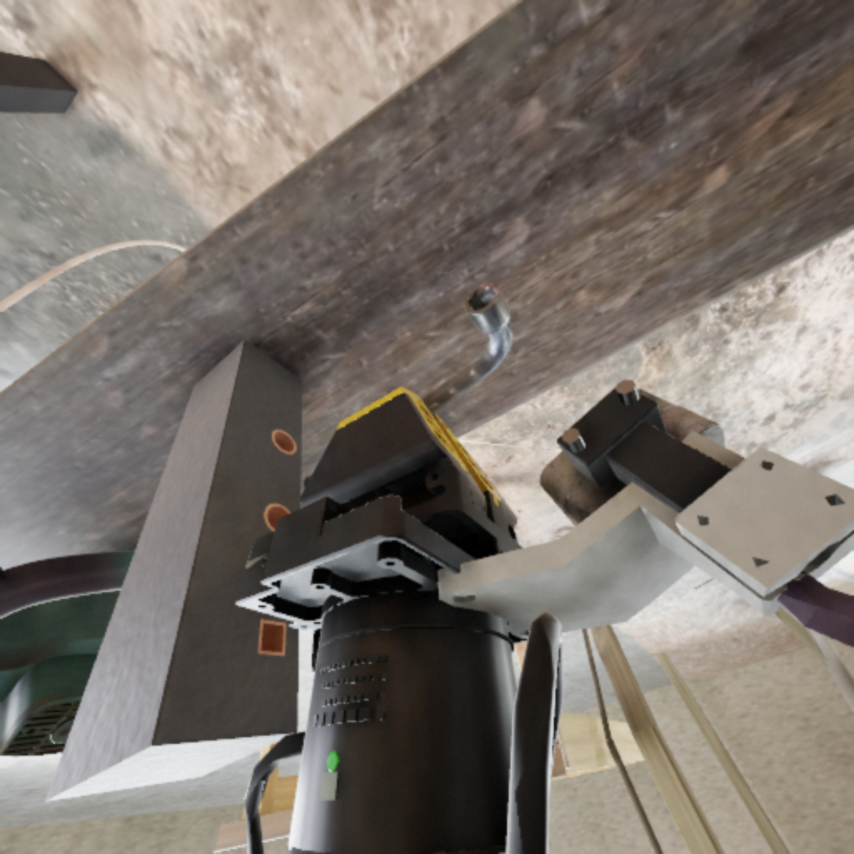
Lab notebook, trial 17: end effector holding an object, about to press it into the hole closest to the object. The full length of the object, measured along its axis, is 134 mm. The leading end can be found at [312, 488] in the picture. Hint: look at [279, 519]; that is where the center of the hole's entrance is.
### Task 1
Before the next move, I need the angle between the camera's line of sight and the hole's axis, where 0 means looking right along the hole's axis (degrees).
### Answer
49
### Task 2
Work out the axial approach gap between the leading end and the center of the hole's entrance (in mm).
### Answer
24.5
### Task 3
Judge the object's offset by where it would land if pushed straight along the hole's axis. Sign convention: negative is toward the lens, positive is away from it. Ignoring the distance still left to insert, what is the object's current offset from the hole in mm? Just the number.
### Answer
5.2
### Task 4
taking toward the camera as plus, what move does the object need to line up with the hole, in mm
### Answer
+5.2 mm
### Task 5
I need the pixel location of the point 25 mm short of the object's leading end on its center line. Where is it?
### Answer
[346, 463]
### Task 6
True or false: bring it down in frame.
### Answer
True
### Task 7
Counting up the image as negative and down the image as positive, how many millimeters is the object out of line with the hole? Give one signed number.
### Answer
-3.4 mm
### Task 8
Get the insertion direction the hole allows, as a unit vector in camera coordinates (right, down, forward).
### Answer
[-0.79, 0.55, 0.27]
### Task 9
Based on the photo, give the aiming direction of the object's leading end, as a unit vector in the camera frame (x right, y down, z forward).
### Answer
[-0.78, 0.56, 0.26]
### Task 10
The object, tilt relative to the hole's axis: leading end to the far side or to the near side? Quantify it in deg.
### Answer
1° to the near side
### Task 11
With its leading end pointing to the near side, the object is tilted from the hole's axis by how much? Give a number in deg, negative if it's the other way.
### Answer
1
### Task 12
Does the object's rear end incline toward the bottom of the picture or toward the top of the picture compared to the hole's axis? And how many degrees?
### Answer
1° up
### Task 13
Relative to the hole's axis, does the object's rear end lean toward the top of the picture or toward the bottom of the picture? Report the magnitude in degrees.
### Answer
1° up
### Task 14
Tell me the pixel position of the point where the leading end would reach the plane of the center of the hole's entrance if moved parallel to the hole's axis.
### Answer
[281, 510]
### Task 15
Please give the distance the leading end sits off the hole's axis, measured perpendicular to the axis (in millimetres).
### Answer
6.2
